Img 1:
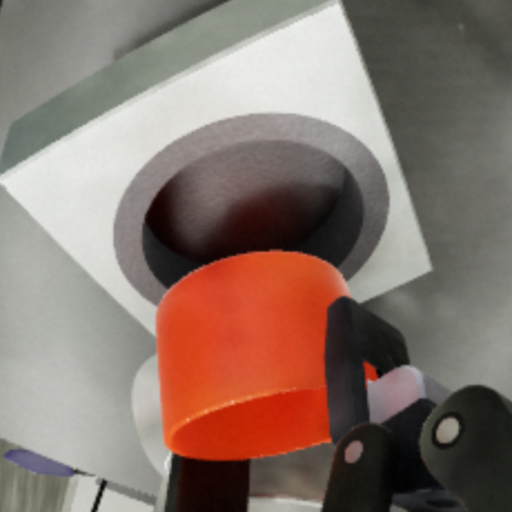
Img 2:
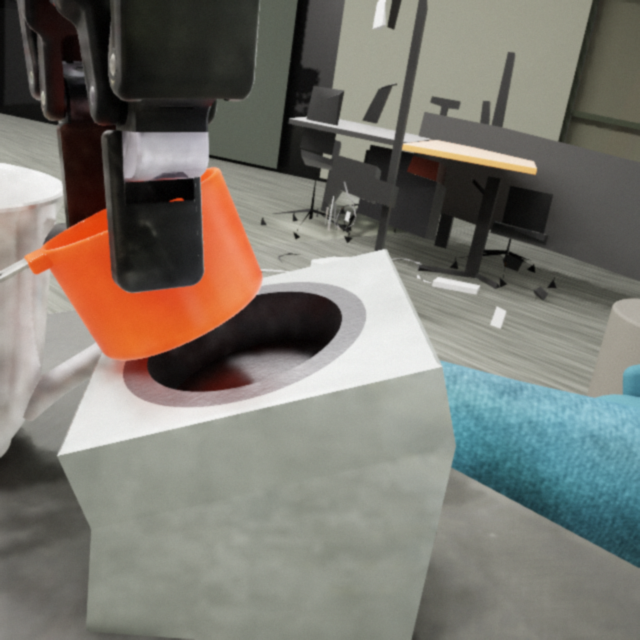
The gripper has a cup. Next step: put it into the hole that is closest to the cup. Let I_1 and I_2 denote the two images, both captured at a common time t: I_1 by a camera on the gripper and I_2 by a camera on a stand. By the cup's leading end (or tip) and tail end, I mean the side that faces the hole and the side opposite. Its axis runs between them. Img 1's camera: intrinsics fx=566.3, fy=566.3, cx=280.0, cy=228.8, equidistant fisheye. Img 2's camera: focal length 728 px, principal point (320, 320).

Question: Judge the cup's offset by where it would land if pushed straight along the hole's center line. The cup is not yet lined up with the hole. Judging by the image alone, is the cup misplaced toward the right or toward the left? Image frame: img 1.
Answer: Toward the left
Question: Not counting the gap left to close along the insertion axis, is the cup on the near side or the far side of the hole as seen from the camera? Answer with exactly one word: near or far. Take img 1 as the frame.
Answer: far
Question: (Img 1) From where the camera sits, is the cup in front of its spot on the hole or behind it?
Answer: behind
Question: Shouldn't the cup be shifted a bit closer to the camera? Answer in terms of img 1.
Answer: Yes
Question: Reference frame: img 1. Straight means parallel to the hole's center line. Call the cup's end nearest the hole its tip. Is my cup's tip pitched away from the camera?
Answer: No.
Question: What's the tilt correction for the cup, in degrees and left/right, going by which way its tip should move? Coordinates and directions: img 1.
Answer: 2° left
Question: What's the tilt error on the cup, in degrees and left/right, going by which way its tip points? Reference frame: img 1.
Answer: 2° right
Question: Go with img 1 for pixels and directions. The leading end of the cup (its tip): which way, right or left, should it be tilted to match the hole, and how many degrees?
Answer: Left, 2°
